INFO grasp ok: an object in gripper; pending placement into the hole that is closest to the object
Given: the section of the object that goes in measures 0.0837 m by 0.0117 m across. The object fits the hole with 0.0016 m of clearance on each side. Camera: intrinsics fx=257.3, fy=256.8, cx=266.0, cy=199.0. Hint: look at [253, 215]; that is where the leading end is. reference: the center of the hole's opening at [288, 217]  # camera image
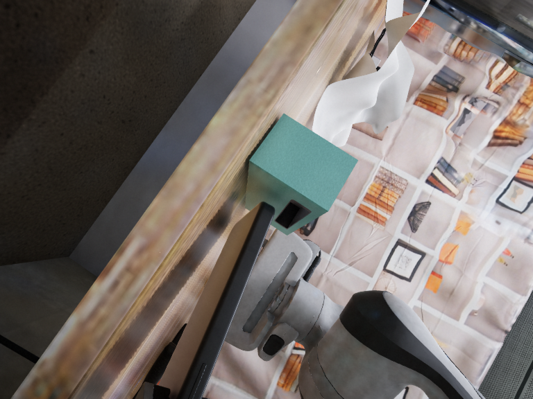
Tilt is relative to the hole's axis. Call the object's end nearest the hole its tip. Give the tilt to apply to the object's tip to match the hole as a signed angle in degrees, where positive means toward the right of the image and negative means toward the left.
+10°

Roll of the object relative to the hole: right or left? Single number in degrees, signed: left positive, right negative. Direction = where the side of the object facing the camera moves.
-12

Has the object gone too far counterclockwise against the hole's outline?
No

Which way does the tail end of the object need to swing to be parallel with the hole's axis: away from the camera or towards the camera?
away

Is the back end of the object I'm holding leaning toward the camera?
Yes.

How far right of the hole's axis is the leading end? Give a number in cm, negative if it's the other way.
-2.63

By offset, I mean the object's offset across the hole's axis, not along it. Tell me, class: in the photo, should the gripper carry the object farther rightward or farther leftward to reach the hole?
It should carry it farther rightward.
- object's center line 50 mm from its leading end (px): [228, 270]
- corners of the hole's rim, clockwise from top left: [291, 200], [309, 212], [287, 228], [274, 220]
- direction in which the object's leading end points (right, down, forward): [0.35, -0.82, 0.46]
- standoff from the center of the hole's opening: 1.52 cm
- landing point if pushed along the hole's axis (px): [262, 201]
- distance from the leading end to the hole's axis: 2.65 cm
